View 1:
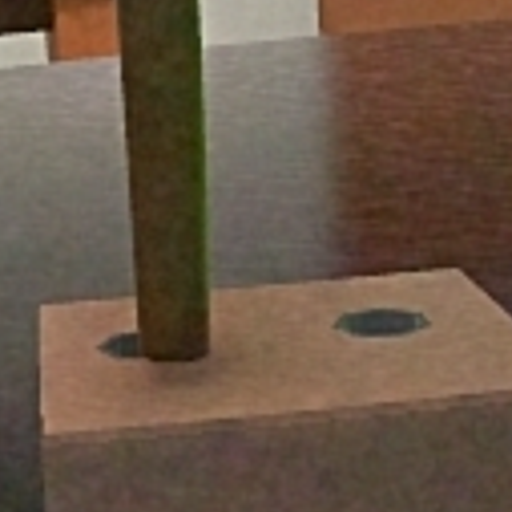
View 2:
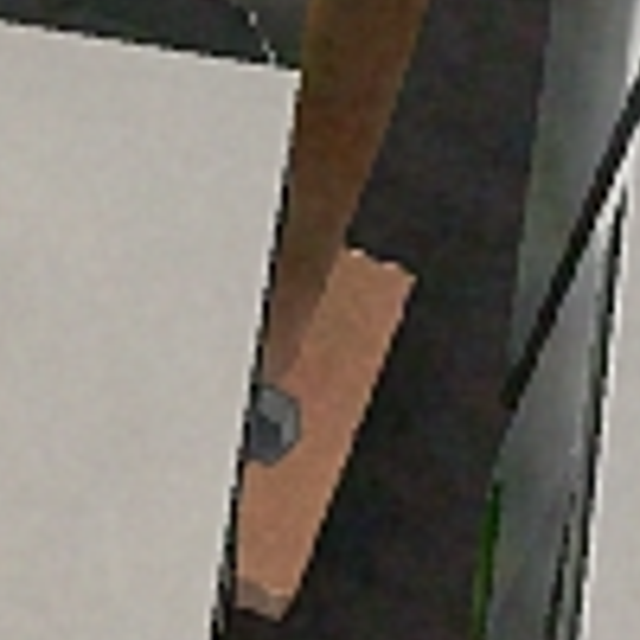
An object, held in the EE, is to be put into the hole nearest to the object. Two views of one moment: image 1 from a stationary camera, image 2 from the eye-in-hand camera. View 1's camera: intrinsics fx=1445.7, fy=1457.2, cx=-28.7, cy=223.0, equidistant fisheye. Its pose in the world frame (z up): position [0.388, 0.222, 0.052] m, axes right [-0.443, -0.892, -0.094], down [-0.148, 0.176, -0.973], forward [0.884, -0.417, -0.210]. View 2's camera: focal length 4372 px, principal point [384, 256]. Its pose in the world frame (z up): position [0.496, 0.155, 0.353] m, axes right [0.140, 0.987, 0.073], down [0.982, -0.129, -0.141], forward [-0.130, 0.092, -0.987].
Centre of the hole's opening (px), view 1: [147, 344]
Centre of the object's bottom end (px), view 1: [176, 351]
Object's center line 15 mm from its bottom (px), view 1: [164, 107]
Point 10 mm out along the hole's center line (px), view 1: [137, 191]
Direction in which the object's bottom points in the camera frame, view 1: [0.08, 0.97, 0.21]
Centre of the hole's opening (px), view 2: [260, 422]
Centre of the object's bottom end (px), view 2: [266, 355]
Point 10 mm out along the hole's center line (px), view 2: [266, 408]
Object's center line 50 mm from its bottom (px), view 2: [289, 257]
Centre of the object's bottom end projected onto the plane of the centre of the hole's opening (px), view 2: [265, 356]
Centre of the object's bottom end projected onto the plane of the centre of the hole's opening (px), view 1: [177, 365]

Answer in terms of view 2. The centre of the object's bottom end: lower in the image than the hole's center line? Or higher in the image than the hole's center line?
Higher

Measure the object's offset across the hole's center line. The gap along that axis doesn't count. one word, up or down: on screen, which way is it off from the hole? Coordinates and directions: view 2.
up

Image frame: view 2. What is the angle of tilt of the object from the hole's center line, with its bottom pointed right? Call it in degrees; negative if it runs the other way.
+0.9
